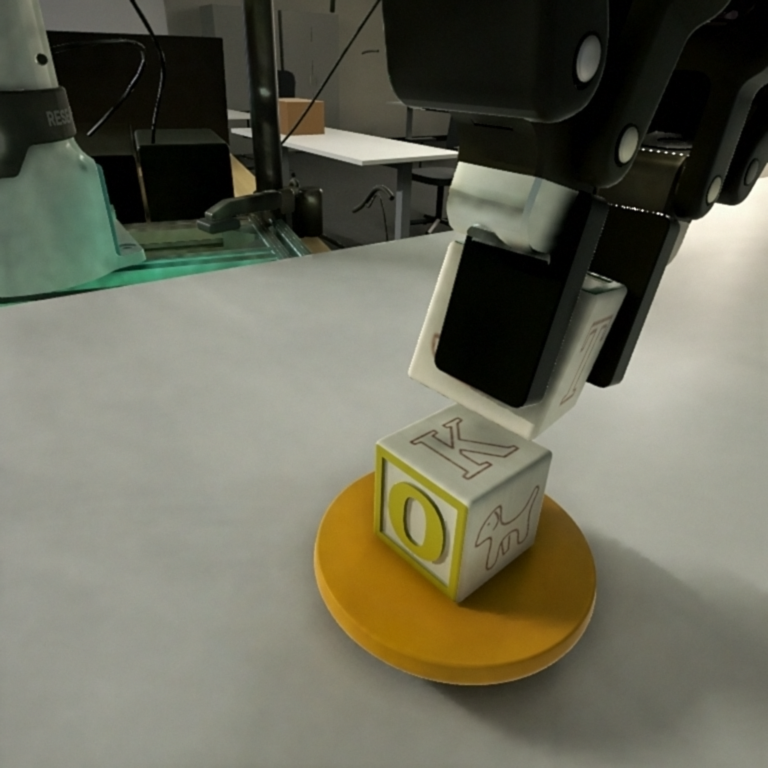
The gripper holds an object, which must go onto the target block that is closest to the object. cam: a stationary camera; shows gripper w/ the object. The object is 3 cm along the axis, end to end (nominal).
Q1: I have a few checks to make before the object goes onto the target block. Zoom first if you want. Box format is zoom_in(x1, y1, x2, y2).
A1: zoom_in(310, 250, 670, 610)
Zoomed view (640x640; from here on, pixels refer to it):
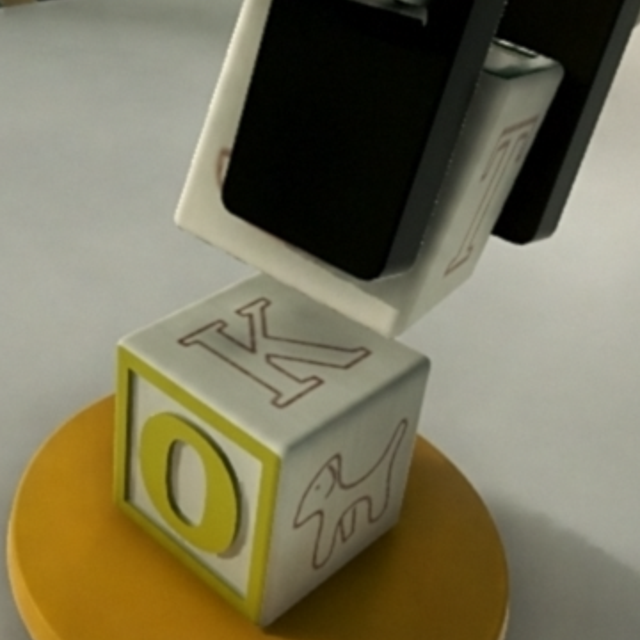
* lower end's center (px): (325, 255)
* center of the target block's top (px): (274, 347)
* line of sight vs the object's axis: 70 degrees
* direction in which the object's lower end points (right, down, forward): [-0.27, 0.88, 0.39]
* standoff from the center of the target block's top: 13.7 mm
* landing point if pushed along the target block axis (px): (313, 344)
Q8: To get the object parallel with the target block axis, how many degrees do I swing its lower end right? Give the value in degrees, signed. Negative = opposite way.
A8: 13
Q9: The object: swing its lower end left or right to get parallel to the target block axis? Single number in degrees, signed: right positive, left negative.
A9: 13
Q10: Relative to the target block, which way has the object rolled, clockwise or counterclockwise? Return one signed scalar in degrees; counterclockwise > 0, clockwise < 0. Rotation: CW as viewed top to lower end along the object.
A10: 13
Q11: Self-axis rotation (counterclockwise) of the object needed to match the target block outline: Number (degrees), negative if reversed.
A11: -13
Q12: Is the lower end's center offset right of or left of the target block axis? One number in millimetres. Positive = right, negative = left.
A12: 5.0
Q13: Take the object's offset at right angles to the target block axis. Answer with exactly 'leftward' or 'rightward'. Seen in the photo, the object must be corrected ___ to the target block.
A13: leftward
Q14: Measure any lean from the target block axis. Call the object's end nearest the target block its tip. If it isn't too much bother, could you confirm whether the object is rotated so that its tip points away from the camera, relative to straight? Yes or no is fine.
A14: No
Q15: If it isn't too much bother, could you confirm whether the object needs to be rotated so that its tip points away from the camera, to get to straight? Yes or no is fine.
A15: Yes
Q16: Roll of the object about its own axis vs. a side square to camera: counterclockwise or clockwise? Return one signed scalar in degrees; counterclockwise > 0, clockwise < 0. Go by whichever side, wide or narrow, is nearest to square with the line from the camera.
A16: -16
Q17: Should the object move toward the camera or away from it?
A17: toward
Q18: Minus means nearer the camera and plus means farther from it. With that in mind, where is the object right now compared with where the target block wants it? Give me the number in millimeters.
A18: +1.9 mm
